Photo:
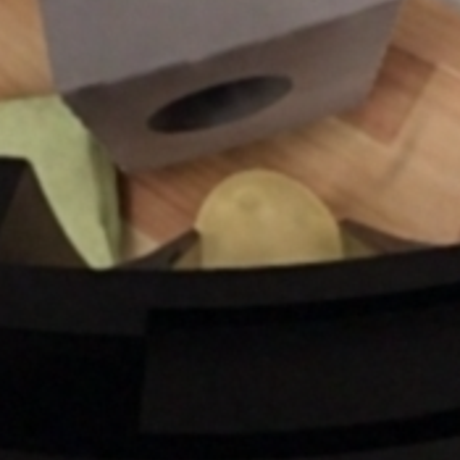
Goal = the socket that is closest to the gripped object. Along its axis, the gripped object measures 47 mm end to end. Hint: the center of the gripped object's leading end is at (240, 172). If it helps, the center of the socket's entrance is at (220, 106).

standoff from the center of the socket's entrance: 17.5 mm
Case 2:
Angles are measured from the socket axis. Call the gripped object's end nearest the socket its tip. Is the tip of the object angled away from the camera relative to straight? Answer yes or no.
no
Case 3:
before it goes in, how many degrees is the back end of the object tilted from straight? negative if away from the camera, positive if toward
-6.4°
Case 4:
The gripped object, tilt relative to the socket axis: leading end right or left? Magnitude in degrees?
left, 0.1°
